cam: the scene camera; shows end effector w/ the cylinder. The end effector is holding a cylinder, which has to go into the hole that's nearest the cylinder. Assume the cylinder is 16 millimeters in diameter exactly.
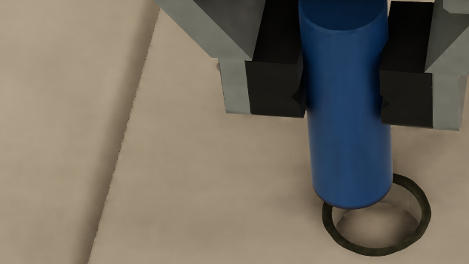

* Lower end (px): x=352, y=180
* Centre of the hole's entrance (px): x=376, y=212
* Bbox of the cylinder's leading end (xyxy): [312, 149, 392, 211]
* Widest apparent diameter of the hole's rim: 90 px
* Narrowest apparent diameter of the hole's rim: 69 px
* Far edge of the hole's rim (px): x=374, y=178
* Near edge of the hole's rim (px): x=378, y=248
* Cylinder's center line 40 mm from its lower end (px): x=344, y=36
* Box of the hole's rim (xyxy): [332, 178, 421, 248]
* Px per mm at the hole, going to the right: 5.0
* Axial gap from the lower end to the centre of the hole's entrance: 7.9 mm
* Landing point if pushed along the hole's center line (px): x=353, y=205
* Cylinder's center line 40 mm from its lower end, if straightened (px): x=344, y=38
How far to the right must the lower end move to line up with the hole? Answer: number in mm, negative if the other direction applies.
4.5
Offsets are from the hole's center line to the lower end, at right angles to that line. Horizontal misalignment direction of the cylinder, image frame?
left
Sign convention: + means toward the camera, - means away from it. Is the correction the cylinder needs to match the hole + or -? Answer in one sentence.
The correction is +.
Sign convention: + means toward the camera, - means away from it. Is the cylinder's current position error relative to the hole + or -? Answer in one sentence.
The error is -.
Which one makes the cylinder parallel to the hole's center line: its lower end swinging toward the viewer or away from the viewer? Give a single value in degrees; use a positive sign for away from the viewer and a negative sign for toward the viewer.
1
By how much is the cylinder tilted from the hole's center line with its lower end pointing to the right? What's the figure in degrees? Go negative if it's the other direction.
0
